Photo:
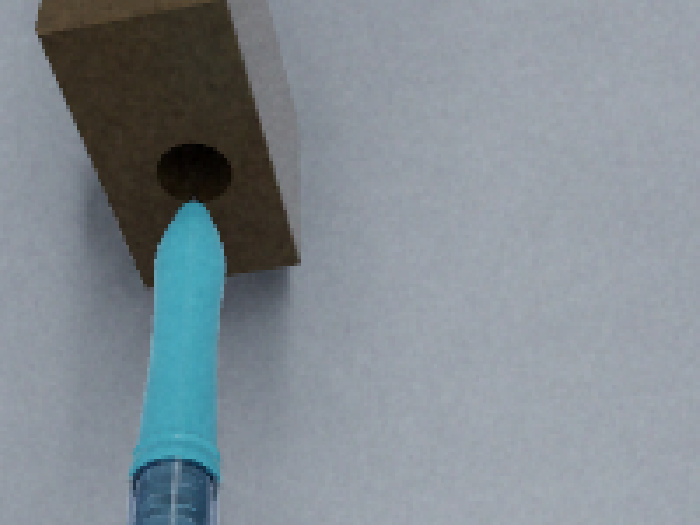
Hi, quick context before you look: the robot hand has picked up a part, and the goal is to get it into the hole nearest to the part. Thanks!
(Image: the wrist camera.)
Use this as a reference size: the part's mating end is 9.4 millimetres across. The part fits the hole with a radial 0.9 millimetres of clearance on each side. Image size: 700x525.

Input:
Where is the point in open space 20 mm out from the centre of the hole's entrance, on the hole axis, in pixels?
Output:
[188, 268]
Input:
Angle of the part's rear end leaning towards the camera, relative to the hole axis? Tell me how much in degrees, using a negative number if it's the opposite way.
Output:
4
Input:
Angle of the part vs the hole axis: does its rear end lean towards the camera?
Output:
Yes
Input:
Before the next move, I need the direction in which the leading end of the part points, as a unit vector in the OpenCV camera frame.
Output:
[-0.02, -0.73, 0.68]
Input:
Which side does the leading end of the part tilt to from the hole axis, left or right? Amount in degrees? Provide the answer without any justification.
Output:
0°
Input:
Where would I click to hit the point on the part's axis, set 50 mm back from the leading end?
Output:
[177, 453]
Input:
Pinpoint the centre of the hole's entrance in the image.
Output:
[194, 173]
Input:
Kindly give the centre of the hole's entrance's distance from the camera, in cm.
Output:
18.5 cm
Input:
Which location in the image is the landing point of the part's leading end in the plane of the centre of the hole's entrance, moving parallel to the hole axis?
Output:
[197, 163]
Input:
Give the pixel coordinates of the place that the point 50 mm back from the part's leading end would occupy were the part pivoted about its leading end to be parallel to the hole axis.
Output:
[177, 472]
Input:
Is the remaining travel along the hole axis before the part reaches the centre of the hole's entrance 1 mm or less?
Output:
No
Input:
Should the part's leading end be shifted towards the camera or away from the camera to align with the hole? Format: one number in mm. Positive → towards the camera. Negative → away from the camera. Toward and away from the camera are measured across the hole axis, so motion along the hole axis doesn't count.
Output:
-2
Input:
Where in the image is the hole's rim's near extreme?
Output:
[196, 142]
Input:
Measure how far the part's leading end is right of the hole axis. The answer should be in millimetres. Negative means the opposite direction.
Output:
0
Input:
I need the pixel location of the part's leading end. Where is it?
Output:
[195, 191]
